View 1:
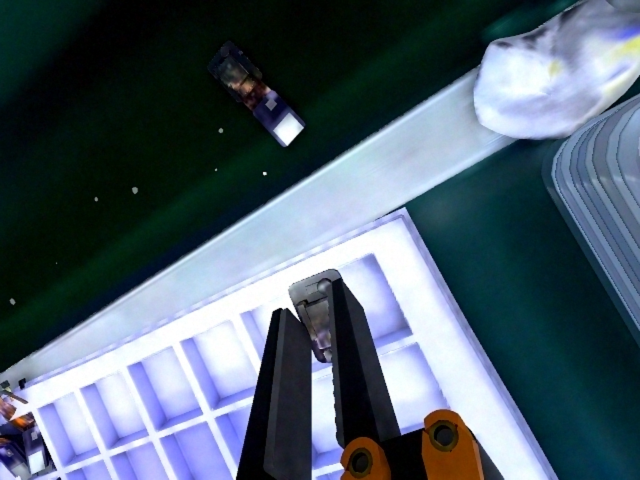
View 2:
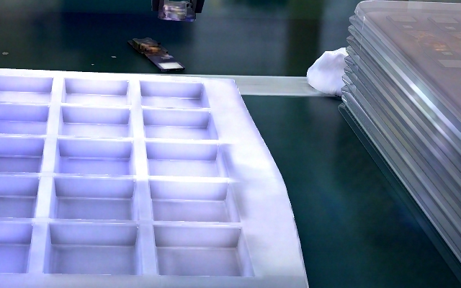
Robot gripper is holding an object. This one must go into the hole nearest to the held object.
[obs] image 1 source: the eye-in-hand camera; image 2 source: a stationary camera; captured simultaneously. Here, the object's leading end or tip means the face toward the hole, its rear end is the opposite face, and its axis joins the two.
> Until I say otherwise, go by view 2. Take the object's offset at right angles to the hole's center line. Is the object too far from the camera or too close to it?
Too far from the camera, by 12.5 mm.
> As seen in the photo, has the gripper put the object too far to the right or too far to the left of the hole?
It has put it too far to the left.
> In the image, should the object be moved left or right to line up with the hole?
Right
